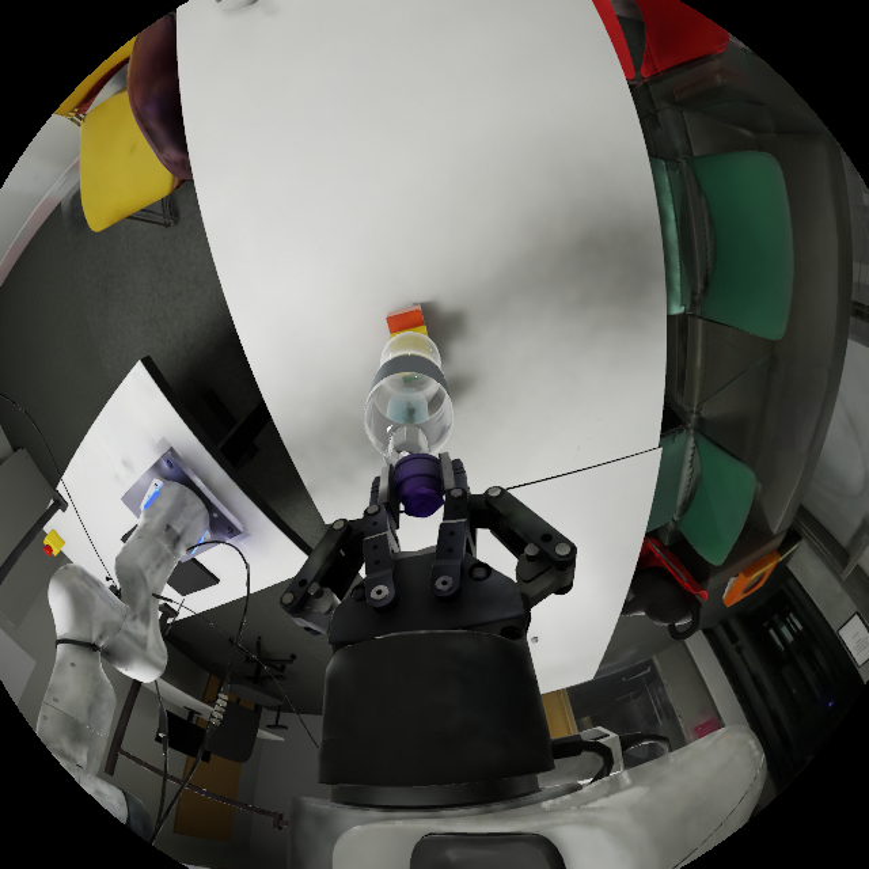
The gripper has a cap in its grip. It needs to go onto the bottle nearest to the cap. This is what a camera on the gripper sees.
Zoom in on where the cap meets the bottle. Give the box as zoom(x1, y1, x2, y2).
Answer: zoom(340, 390, 480, 530)
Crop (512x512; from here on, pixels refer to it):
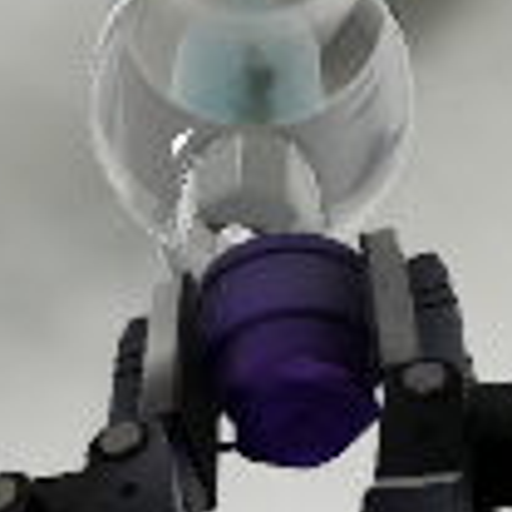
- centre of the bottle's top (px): (248, 249)
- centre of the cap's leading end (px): (287, 298)
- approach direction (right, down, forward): [-0.05, -0.48, 0.87]
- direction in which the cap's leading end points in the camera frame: [-0.10, -0.64, 0.76]
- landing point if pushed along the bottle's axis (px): (286, 256)
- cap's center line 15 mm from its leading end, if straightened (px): (288, 351)
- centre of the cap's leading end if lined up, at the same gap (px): (247, 290)
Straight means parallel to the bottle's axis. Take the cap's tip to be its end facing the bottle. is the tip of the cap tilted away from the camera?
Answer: no
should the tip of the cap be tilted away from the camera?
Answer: yes
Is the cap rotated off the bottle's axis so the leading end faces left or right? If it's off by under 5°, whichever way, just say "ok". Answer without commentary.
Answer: ok
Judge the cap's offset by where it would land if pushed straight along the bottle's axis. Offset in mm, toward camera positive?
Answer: -1.6 mm
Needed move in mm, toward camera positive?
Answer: 1.6 mm
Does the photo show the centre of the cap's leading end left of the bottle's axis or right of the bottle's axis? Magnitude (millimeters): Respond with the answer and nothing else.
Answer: right, 6.9 mm
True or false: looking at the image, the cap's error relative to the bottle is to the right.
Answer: True
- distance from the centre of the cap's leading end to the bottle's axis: 7.1 mm
